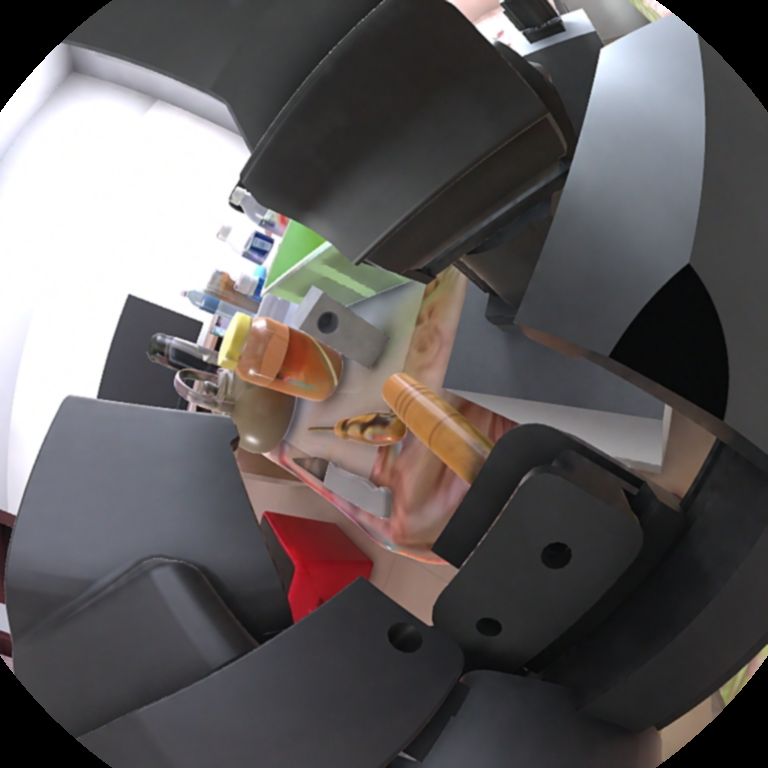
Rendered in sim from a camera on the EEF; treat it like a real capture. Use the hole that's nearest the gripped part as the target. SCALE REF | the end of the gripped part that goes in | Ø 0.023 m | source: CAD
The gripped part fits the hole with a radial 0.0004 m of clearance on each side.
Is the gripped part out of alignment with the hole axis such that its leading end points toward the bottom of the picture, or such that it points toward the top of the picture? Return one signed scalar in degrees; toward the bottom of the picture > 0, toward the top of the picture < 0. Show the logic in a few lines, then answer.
Leading end at [397, 388]
50 mm back along its center line: [446, 432]
If it were straight, that would be at [447, 433]
The difference has a component of 1.5 px toward the top of the picture
At about 1.61 px/mm, that's 1.5 / 1.61 = 0.9 mm
Its back end leans asin(0.9 / 50) = 1° that way, so its leading end points toward the bottom of the picture
=> +1
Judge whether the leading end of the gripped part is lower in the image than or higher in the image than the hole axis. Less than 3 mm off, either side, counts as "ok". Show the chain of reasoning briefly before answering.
Leading end at [397, 388], hole at [328, 322]
Gap along the axis ≈ 161.4 mm
Pushed straight in, it lands at [316, 317]
Its miss has a component of 6.8 px toward the top of the picture
Scale that way ≈ 0.92 px/mm
Offset = 6.8 / 0.92 = 7.4 mm
=> higher
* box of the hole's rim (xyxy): [317, 311, 339, 333]
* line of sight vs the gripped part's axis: 41°
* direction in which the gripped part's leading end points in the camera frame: [-0.45, -0.42, 0.79]
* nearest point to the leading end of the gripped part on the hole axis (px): [413, 394]
